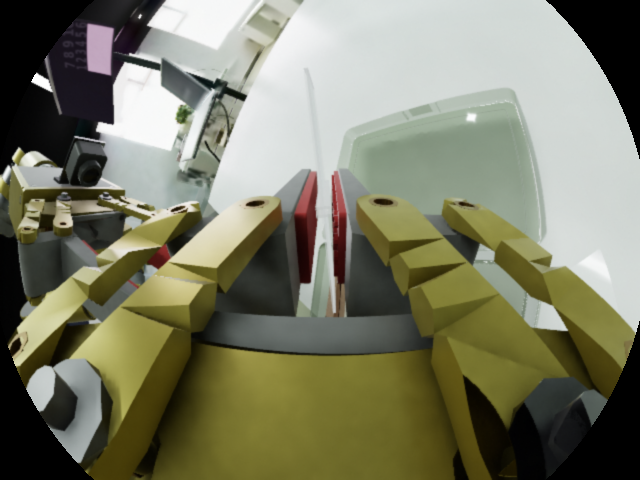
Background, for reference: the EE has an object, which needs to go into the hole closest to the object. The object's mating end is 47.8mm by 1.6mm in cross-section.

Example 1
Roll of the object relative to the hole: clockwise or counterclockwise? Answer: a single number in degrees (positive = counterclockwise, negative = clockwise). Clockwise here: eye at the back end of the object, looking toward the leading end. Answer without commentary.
5

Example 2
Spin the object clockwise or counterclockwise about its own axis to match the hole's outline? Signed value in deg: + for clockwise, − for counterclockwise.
5

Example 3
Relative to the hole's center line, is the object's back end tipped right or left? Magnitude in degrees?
1° left

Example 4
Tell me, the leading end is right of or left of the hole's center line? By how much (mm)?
2.8 mm left

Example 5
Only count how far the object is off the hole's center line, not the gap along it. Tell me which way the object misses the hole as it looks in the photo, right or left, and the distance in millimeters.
Left, 2.8 millimeters

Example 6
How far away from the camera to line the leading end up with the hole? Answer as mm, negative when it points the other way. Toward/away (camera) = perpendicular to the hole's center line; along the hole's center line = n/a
-1.7
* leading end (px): (333, 285)
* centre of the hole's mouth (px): (338, 288)
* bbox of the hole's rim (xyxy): [333, 266, 342, 318]
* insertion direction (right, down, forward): [0.10, 0.89, 0.44]
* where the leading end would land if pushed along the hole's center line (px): (333, 287)
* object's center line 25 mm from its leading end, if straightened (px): (330, 249)
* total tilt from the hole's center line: 1°
